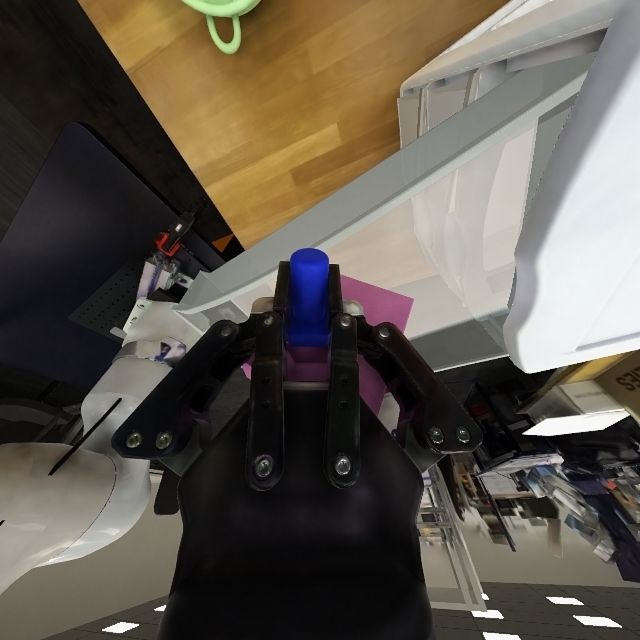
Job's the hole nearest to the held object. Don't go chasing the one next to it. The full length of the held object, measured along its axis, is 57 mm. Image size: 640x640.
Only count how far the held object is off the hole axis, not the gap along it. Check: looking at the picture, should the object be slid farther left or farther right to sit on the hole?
Farther right

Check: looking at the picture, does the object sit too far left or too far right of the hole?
Too far left

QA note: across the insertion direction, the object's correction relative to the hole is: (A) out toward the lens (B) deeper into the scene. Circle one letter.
A
